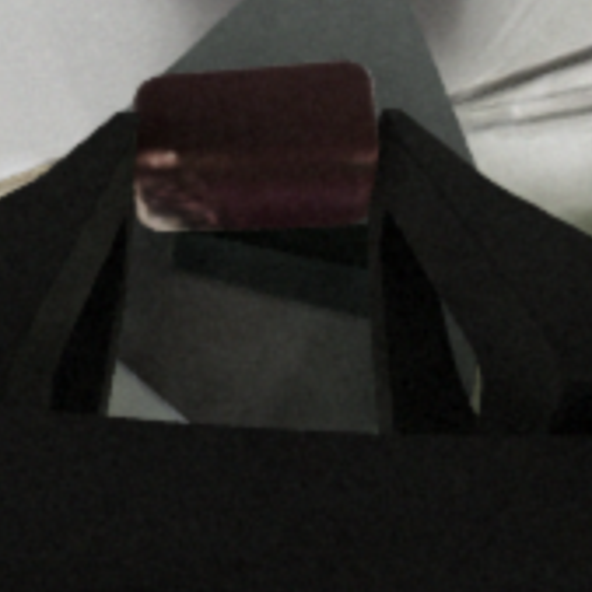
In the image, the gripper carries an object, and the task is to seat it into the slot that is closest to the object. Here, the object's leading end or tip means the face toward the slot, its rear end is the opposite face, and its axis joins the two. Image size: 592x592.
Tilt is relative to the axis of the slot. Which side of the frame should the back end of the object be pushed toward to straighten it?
Right
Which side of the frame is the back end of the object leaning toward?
Left
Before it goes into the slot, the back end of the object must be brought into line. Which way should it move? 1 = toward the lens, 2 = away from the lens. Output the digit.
2
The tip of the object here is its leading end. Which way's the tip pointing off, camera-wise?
Away from the camera.
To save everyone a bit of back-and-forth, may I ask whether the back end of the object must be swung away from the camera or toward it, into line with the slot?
Away
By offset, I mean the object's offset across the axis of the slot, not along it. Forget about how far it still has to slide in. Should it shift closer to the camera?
Yes
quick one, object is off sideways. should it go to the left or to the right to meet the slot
to the right
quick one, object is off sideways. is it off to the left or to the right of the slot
to the left
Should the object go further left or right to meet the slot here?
right
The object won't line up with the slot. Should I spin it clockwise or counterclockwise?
Spin it 13° clockwise.
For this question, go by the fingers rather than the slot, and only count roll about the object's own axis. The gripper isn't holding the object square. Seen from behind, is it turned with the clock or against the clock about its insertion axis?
It's turned against the clock.
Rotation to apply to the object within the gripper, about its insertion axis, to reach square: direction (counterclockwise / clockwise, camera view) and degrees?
clockwise, 4°
